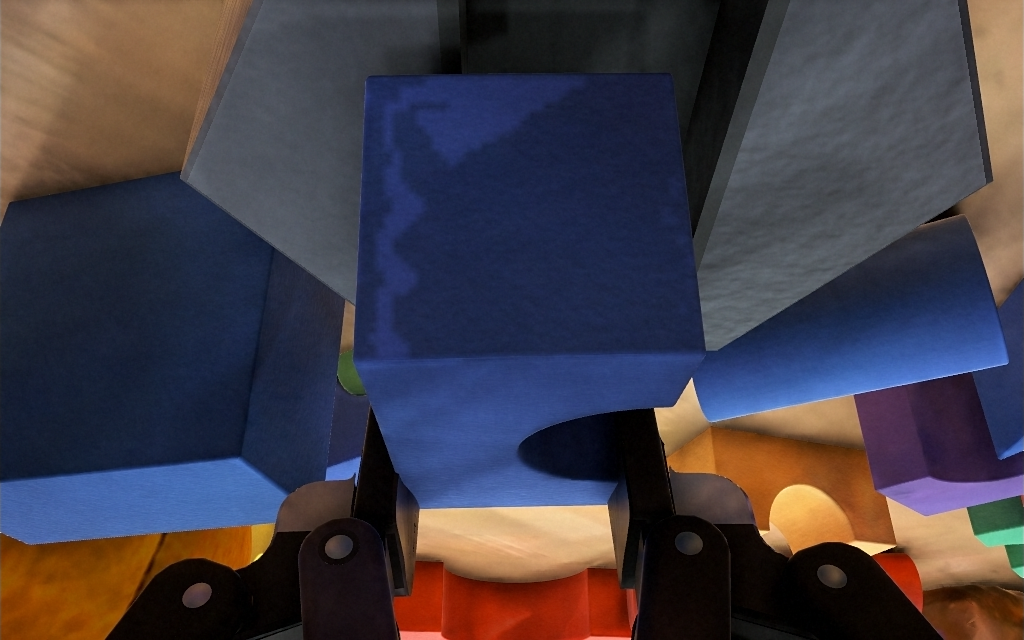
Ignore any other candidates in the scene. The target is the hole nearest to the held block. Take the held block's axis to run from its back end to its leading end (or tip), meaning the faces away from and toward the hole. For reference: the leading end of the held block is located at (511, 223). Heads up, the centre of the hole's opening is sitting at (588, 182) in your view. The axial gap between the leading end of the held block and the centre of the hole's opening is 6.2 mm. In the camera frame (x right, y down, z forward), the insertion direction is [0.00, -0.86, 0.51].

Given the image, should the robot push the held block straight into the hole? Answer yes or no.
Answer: No. Tilt the held block's back end 7° closer to the camera, pivoting on its leading end. Shift the held block 12.6 mm right and 1.8 mm closer to the camera. Then slide it straight in.

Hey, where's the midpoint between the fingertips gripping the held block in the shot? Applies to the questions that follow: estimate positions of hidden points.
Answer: (511, 386)

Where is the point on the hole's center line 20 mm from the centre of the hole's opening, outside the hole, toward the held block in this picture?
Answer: (595, 287)

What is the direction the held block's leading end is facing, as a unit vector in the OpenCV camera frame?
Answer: [-0.03, -0.92, 0.40]

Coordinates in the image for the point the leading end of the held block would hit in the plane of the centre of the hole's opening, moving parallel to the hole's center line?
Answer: (511, 193)

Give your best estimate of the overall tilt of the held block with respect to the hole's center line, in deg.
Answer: 7°
